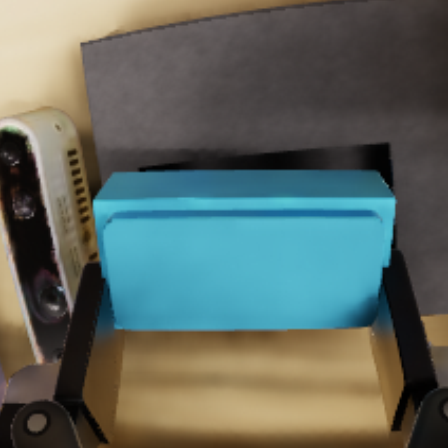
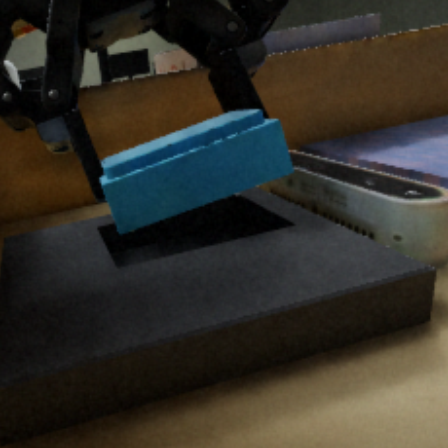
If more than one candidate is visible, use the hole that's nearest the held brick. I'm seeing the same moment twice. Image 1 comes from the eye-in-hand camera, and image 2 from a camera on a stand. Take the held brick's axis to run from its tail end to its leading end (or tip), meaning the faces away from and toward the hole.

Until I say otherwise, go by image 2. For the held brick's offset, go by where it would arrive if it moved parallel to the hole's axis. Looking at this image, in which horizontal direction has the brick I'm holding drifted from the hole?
To the right.
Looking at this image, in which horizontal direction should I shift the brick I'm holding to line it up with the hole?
To the left.
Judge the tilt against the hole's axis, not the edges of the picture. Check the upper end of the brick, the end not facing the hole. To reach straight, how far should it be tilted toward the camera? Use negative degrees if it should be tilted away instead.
4°
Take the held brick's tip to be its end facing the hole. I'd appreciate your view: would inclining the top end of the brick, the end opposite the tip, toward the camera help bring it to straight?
Yes
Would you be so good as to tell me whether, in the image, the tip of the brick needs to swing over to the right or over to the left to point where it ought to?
It needs to swing 12° over to the left.
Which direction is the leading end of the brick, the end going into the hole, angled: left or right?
right
